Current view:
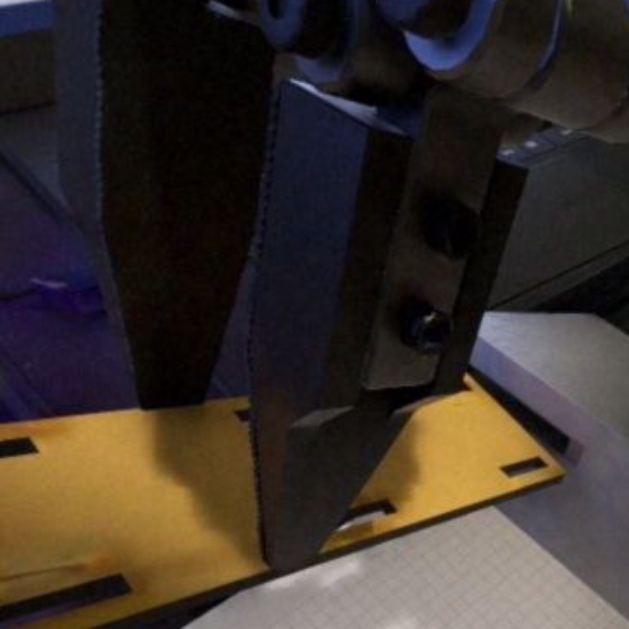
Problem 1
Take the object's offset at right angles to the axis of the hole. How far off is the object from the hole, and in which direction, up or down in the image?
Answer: 4.7 mm down
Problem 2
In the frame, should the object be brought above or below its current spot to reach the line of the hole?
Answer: Above
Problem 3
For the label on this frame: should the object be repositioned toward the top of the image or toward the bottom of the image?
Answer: Top
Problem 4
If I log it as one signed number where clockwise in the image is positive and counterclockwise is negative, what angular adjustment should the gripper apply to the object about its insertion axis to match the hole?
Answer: -9°
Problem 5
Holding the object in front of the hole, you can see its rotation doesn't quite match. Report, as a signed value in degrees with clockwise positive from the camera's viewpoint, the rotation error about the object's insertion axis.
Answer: +9 degrees
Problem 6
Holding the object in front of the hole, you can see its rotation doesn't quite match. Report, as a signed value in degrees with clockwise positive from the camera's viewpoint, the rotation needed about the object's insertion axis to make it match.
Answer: -9 degrees
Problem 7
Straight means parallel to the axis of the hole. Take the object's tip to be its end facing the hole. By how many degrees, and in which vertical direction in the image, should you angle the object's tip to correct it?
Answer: 2° down
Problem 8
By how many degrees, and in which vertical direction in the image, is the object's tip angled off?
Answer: 2° up
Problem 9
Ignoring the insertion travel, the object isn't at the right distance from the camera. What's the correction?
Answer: Move it farther from the camera.
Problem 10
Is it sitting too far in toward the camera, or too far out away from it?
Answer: Too far in toward the camera
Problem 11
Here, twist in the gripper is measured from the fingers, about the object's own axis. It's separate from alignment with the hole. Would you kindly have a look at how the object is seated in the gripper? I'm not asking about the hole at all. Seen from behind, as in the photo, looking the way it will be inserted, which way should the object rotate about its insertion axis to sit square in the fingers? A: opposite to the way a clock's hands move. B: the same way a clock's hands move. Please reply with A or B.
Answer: A
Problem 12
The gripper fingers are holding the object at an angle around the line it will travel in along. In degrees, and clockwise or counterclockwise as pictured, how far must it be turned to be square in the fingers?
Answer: 9 degrees, counterclockwise
